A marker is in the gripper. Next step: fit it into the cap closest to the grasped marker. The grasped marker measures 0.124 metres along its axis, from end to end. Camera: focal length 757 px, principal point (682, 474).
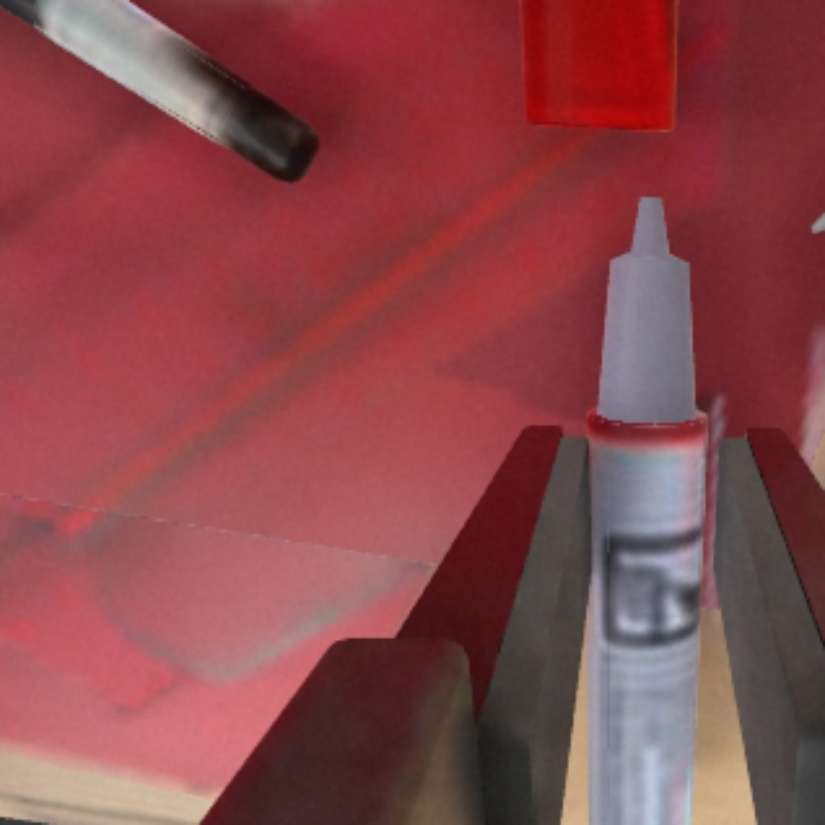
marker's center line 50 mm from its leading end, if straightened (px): (639, 578)
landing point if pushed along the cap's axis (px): (653, 131)
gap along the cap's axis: 0.68 cm

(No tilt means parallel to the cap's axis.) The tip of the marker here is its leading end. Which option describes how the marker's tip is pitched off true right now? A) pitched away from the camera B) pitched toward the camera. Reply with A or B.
A

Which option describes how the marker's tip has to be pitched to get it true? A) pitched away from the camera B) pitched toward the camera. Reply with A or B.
B
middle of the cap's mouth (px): (600, 128)
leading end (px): (651, 197)
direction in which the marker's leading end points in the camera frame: [0.04, -0.96, -0.27]
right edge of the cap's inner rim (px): (663, 131)
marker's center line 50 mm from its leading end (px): (639, 609)
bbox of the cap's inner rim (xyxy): [536, 124, 663, 131]
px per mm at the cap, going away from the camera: 0.3
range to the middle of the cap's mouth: 9.1 cm
